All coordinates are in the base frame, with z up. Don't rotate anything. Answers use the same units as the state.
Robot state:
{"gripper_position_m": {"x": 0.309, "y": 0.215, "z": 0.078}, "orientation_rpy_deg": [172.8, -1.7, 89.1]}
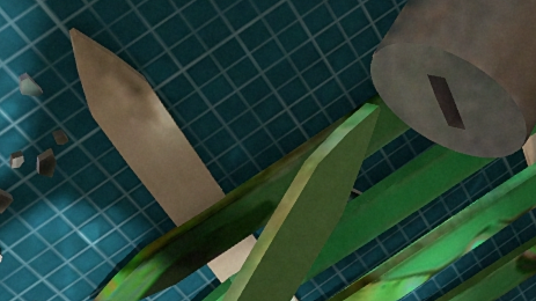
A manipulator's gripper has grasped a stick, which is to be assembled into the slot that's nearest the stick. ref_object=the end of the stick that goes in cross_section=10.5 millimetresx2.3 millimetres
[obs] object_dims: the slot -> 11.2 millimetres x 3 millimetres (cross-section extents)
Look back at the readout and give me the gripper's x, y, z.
{"x": 0.309, "y": 0.215, "z": 0.078}

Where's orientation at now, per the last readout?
[172.8, -1.7, 89.1]
